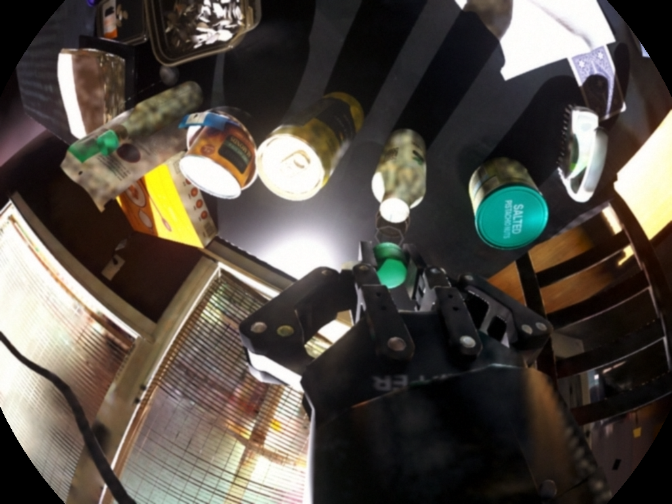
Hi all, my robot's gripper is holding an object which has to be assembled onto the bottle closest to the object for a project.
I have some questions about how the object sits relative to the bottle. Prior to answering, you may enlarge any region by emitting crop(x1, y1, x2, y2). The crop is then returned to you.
crop(330, 200, 430, 300)
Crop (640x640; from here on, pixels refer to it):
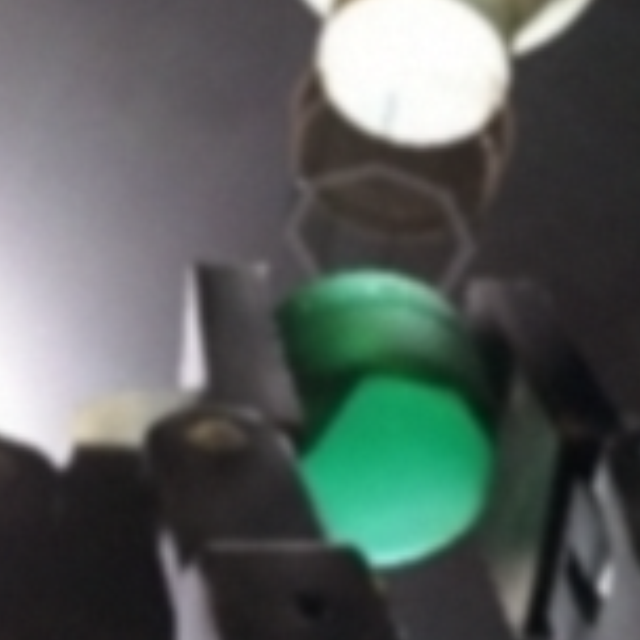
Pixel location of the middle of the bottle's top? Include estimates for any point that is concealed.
x=377, y=238
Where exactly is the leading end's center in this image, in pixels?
x=358, y=375
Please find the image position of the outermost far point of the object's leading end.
x=345, y=471
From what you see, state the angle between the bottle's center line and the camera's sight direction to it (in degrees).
43 deg
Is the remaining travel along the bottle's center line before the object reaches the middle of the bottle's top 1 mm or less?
no
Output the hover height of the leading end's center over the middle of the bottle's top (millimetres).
10 mm
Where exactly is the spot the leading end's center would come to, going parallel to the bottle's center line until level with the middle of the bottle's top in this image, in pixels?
x=371, y=309
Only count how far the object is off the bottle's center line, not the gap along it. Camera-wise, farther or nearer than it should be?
Farther
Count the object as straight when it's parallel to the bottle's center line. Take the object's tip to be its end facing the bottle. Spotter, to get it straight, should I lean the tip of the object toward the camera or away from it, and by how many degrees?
Toward the camera, 18°
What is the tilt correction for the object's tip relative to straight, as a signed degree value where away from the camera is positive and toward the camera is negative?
-18°
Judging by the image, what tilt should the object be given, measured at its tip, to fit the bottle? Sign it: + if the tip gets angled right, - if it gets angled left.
13°
